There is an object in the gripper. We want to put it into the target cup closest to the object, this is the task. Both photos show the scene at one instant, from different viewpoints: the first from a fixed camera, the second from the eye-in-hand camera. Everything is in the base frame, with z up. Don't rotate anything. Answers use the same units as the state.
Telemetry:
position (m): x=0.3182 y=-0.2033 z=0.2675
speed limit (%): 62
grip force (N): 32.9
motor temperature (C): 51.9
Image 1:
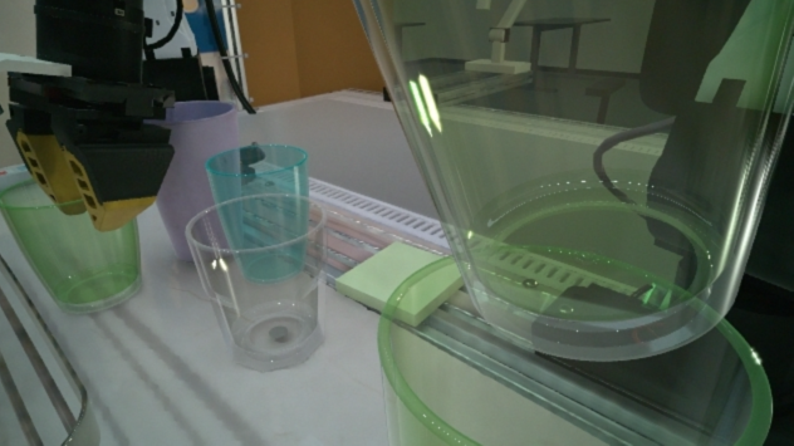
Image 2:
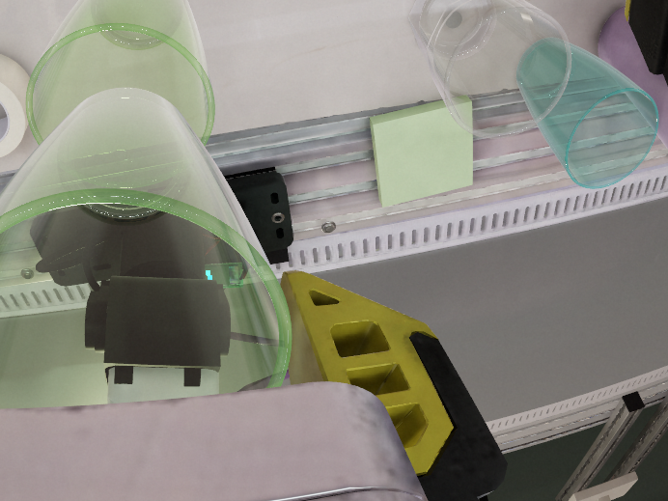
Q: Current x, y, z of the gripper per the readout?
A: x=0.3182 y=-0.2033 z=0.2675

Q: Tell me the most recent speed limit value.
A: 62%

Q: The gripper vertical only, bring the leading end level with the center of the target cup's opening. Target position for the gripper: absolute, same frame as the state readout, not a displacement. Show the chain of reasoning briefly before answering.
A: Now at x=0.3182 y=-0.2033 z=0.2675
Move by x=0.0000 y=0.0000 z=-0.0093
x: 0.3182 + 0.0000 = 0.3182
y: -0.2033 + 0.0000 = -0.2033
z: 0.2675 - 0.0093 = 0.2582
Answer: x=0.3182 y=-0.2033 z=0.2582
